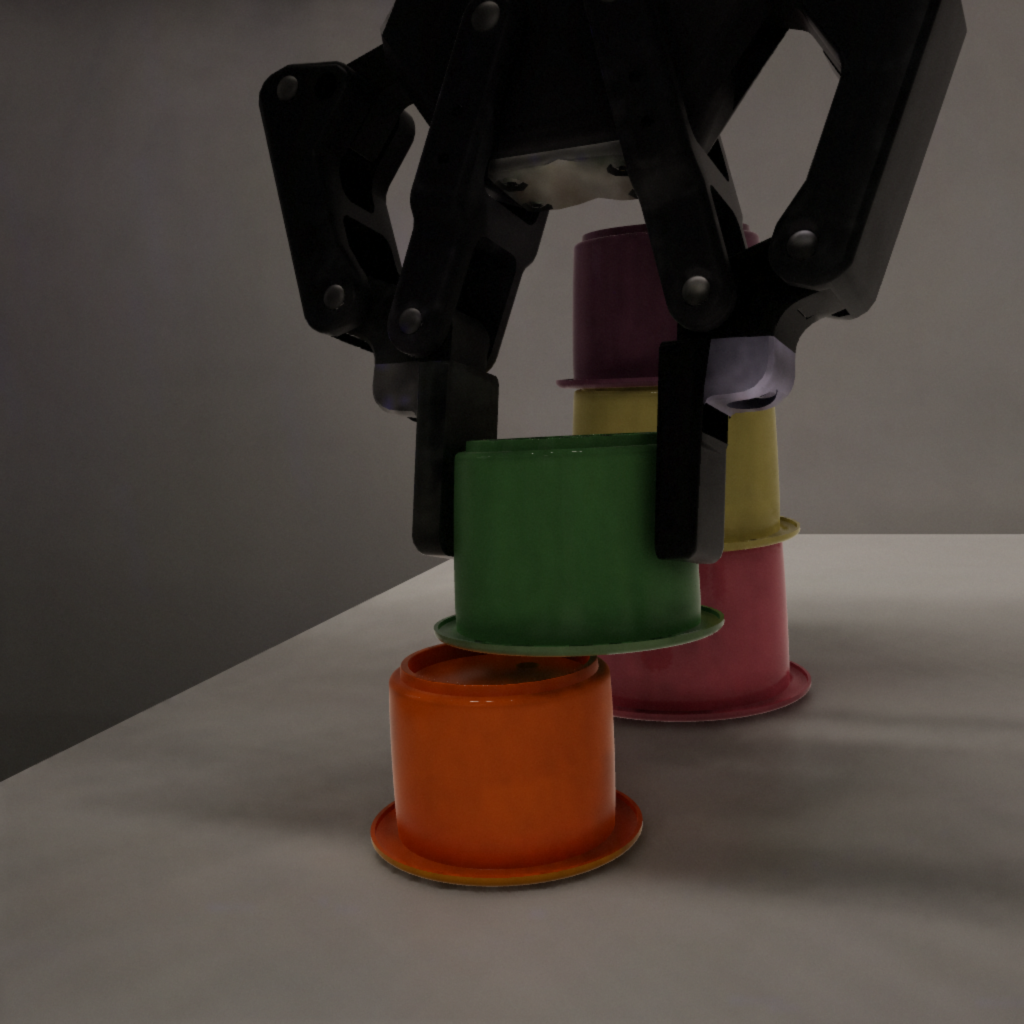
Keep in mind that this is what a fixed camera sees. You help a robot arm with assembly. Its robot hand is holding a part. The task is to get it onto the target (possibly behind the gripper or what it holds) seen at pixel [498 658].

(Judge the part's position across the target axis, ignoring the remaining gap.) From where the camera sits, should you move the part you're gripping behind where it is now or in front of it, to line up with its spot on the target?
In front
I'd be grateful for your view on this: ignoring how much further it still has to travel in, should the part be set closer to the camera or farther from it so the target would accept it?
closer
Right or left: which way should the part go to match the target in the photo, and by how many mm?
Left, 15 mm
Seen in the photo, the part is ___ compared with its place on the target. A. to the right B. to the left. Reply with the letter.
A
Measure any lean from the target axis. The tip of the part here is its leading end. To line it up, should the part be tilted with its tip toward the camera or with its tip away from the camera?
Tilt it 3° with its tip away from the camera.
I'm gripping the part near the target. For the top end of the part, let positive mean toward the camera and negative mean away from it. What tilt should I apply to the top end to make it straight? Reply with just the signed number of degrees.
3
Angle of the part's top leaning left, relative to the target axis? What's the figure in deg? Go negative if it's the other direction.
0
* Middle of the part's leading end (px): (578, 630)
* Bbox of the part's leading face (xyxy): [434, 607, 724, 659]
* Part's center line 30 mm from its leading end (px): (571, 473)
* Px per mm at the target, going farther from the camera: 1.3
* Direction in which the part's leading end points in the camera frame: [0.05, 1.00, 0.07]
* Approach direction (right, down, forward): [0.05, 0.99, 0.12]
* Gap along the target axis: 3 mm
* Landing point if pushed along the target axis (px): (579, 647)
